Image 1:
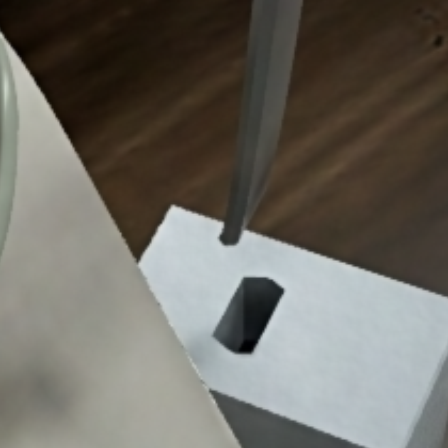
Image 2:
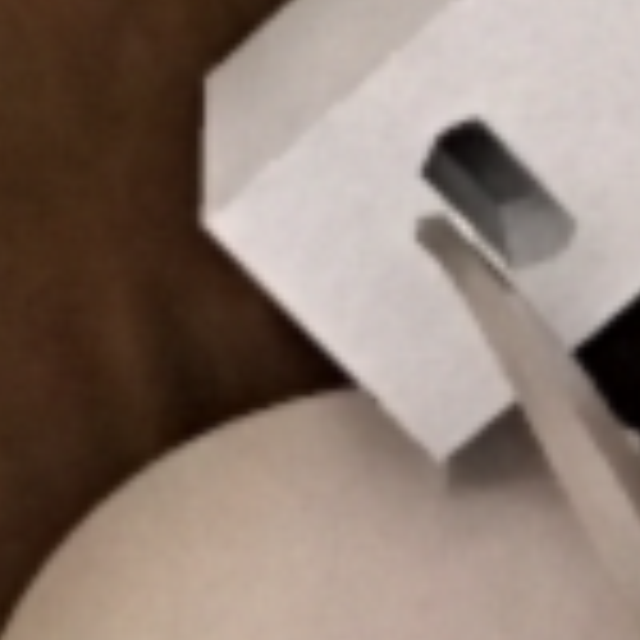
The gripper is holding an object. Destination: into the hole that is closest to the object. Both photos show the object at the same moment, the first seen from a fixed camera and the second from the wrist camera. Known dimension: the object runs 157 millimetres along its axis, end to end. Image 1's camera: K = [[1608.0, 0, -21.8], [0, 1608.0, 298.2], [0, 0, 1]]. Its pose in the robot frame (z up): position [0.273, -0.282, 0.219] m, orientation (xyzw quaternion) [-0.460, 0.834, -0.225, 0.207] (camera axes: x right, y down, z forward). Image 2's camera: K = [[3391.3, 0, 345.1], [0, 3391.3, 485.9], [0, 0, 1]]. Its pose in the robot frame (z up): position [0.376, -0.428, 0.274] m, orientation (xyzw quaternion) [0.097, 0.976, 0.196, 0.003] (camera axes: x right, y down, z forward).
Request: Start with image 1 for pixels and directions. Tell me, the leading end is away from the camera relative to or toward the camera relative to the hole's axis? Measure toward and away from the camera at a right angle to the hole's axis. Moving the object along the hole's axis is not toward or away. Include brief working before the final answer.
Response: Image 1: leading end at [241, 218], hole at [248, 313]
Image 2: leading end at [468, 264], hole at [498, 197]
Let g be the gap along the axis, d the offset away from image 1's camera, and s the offset to the right in image 1
s ≈ -0.8 mm
In image 1 it looks 12.0 mm out along the axis: 0.56 g + 0.83 d = 12.0
In image 2 it looks 3.9 mm out along the axis: 0.31 g - 0.58 d - 0.75 s = 3.9
Solving: g = 16.7 mm, d = 3.2 mm
So: Away
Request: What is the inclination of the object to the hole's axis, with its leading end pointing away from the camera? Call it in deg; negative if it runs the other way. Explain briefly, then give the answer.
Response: If it were straight, the object would be seen about 37° from end-on
It's seen about 34° from end-on
Its back end leans 37 - 34 = 3° toward the camera, so its leading end points away from the camera
So: +3
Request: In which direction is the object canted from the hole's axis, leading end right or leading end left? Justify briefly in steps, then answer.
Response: Leading end at [241, 218]
30 mm back along its center line: [263, 66]
If it were straight, that would be at [240, 53]
The difference has a component of 23.0 px right
At about 9.25 px/mm, that's 23.0 / 9.25 = 2.5 mm
Its back end leans asin(2.5 / 30) = 5° that way, so its leading end points left
So: Left
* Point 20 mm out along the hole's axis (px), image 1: [247, 222]
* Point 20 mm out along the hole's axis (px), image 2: [520, 288]
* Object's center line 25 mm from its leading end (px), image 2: [533, 376]
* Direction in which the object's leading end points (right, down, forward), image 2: [-0.13, -0.33, 0.93]
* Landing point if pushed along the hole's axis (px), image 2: [453, 190]
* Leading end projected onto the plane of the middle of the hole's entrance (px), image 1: [242, 294]
